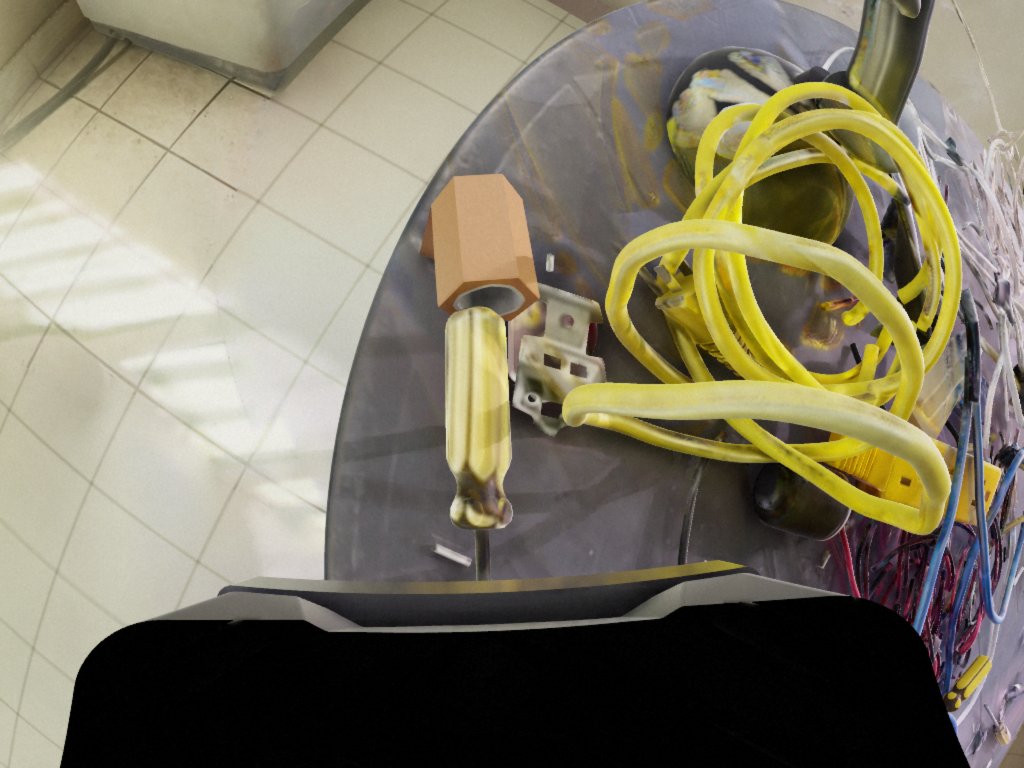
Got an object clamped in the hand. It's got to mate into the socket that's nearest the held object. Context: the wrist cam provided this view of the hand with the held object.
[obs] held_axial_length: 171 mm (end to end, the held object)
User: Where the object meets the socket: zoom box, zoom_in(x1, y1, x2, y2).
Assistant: zoom_in(360, 230, 660, 530)
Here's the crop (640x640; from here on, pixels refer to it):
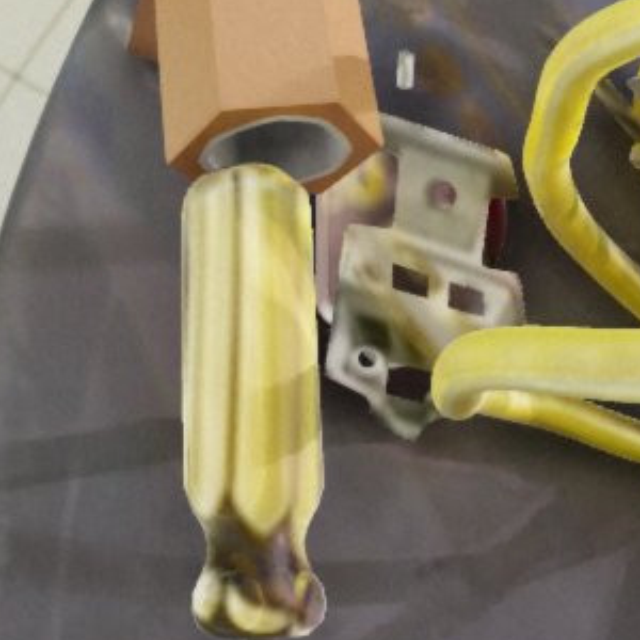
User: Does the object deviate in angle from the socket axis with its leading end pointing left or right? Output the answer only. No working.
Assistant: right
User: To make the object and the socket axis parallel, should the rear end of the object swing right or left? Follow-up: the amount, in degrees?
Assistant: right, 4.5°
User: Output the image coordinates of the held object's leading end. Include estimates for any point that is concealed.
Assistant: (245, 175)
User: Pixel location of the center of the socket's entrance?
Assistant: (276, 155)
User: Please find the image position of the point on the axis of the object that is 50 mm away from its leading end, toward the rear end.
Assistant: (255, 523)
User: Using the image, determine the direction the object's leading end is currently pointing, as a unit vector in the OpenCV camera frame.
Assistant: [-0.05, -0.95, 0.32]
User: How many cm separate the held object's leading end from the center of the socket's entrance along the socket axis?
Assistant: 0.30 cm
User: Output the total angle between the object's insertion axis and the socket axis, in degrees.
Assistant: 4.6°
